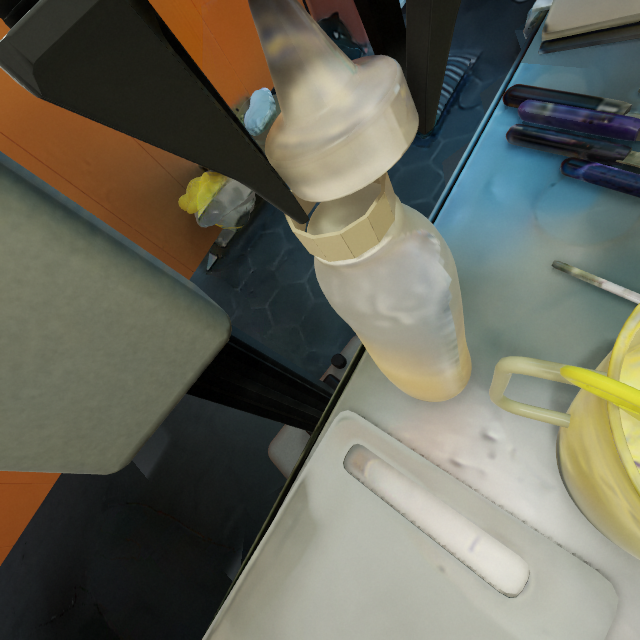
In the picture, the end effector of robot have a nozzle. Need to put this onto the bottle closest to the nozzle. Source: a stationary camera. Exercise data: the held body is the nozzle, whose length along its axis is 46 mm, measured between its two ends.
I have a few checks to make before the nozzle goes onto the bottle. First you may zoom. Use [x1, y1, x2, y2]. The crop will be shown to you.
[200, 0, 580, 380]
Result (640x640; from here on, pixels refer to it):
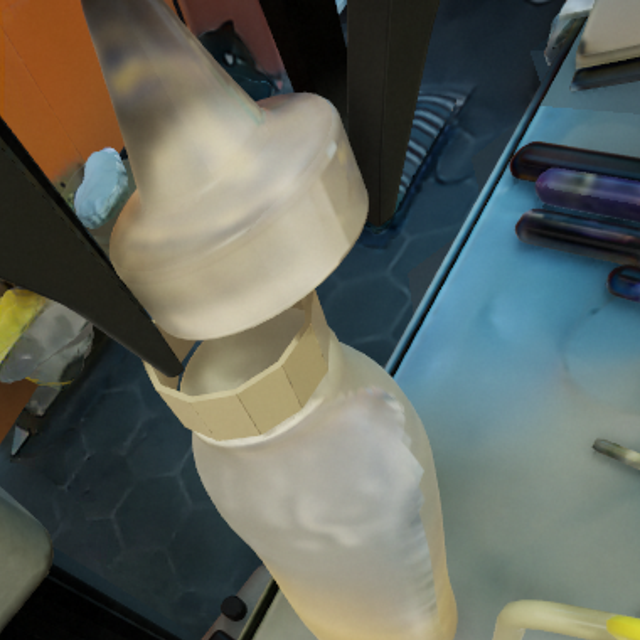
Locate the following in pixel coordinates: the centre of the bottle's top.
(223, 323)
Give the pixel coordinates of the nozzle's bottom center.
(255, 259)
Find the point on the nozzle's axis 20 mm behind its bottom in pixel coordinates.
(206, 154)
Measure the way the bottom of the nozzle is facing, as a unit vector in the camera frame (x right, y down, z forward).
[0.47, 0.52, 0.71]
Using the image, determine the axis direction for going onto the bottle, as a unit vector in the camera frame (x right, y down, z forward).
[0.41, 0.40, 0.82]
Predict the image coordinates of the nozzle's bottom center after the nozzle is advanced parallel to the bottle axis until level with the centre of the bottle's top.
(273, 301)
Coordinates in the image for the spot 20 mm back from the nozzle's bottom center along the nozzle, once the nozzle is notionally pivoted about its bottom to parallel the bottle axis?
(214, 160)
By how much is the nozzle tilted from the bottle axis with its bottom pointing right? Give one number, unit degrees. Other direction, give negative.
1.3
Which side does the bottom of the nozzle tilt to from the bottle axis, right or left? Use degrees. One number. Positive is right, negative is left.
1.3
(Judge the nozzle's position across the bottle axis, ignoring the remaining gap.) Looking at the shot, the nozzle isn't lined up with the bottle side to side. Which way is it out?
Right
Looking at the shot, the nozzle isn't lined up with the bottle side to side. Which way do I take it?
Left
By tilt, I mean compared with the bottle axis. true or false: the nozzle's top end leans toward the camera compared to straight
false
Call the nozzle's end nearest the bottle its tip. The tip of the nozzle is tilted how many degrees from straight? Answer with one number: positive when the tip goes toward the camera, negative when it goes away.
+9.8°
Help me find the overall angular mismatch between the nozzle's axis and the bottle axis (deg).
9.9
